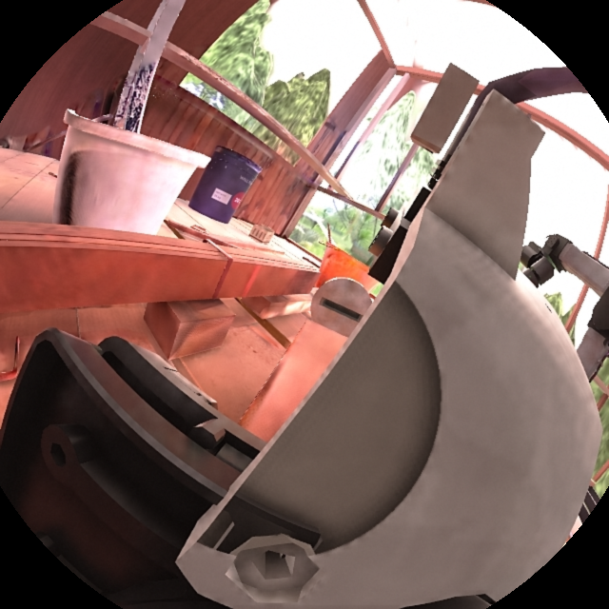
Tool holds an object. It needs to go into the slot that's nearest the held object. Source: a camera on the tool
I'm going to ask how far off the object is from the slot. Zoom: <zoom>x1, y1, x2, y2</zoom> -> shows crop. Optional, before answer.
<zoom>290, 250, 430, 390</zoom>
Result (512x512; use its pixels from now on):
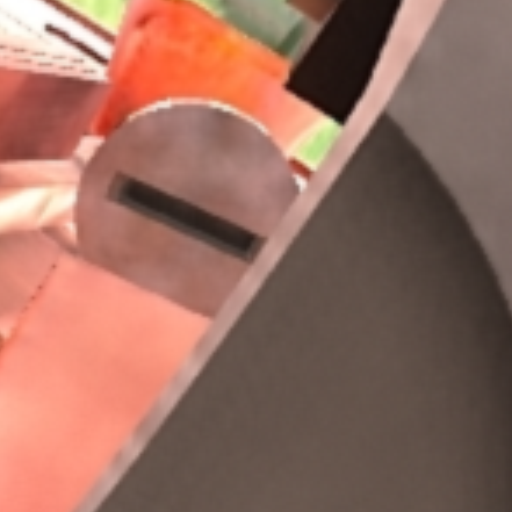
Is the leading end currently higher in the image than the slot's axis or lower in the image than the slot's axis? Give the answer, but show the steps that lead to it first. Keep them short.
Leading end at (162, 316), slot at (188, 219)
Gap along the axis ≈ 169.1 mm
Pushed straight in, it lands at (179, 197)
Its miss has a component of 21.2 px up in the image
Scale that way ≈ 2.07 px/mm
Offset = 21.2 / 2.07 = 10.2 mm
=> higher
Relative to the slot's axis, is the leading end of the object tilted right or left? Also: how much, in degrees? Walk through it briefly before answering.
Leading end at (162, 316)
50 mm back along its center line: (142, 395)
If it were straight, that would be at (152, 385)
The difference has a component of 9.6 px left
At about 4.21 px/mm, that's 9.6 / 4.21 = 2.3 mm
Its tail end leans asin(2.3 / 50) = 3° that way, so its leading end points right
=> right, 3°
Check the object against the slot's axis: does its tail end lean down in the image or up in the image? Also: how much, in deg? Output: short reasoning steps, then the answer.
Leading end at (162, 316)
50 mm back along its center line: (142, 395)
If it were straight, that would be at (152, 385)
The difference has a component of 10.9 px down in the image
At about 3.83 px/mm, that's 10.9 / 3.83 = 2.8 mm
Its tail end leans asin(2.8 / 50) = 3° that way, so its leading end points up in the image
=> down, 3°
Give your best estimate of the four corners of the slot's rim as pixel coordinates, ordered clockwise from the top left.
(126, 176), (260, 237), (248, 261), (115, 201)
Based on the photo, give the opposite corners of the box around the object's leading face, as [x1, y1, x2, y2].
[49, 249, 275, 379]
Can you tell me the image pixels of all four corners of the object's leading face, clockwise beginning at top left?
(63, 249), (275, 349), (258, 379), (49, 281)
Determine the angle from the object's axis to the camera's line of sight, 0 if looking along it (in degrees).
23°
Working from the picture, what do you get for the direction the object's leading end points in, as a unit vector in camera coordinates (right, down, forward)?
[0.21, -0.26, 0.94]
